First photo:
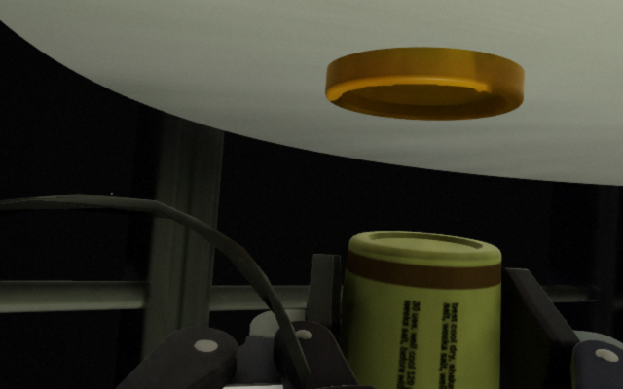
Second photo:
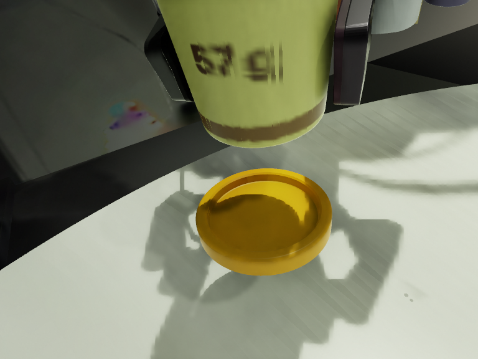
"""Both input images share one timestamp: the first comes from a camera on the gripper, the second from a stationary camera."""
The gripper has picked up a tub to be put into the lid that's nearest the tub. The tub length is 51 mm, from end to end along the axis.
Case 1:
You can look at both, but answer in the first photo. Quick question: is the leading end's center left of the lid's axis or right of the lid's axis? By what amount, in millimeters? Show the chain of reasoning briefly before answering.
Leading end at [424, 240], lid at [421, 102]
Gap along the axis ≈ 35.8 mm
Pushed straight in, it lands at [432, 99]
Its miss has a component of 10.9 px right
Scale that way ≈ 3.94 px/mm
Offset = 10.9 / 3.94 = 2.8 mm
=> 2.8 mm right
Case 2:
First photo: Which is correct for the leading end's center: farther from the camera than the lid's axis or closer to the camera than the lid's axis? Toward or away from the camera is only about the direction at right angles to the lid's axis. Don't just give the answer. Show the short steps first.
The first photo: leading end at [424, 240], lid at [421, 102]
The second photo: leading end at [262, 113], lid at [261, 206]
Let g be the gap along the axis, d the offset away from the first photo's camera, and s the offset to the right in the first photo
s ≈ 2.8 mm
In the first photo it looks 34.2 mm out along the axis: 0.98 g + 0.21 d = 34.2
In the second photo it looks 28.7 mm out along the axis: 0.75 g - 0.65 d - 0.13 s = 28.7
Solving: g = 35.7 mm, d = -3.6 mm
=> Closer
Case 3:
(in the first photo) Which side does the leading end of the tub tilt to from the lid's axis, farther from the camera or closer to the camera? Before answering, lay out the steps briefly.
If it were straight, the tub would be seen about 90° from end-on
It's seen about 97° from end-on
Its tail end leans 97 - 90 = 7° farther from the camera, so its leading end points closer to the camera
=> Closer
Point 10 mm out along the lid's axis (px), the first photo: [419, 140]
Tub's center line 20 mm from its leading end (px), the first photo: [419, 318]
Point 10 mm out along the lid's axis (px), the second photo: [259, 185]
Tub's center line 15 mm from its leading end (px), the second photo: [257, 66]
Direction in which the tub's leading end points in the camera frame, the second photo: [0.15, 0.71, 0.68]
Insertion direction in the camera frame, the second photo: [0.13, 0.80, 0.59]
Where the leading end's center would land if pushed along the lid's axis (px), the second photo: [270, 200]
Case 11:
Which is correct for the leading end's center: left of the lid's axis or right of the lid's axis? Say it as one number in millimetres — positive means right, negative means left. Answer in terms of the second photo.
3.4
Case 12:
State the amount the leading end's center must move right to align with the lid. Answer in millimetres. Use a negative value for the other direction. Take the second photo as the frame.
-3.4
